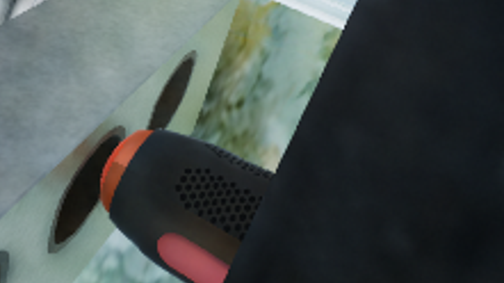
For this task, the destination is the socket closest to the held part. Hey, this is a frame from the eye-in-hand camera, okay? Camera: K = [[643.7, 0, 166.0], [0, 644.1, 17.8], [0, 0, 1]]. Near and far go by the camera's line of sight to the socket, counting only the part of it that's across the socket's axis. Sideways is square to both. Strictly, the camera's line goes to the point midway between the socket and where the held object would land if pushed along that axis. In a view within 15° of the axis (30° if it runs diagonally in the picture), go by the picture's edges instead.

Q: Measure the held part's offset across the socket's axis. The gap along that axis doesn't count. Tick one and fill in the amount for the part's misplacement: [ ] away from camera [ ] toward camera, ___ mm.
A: Toward camera, 13.9 mm
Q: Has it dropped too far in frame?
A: No
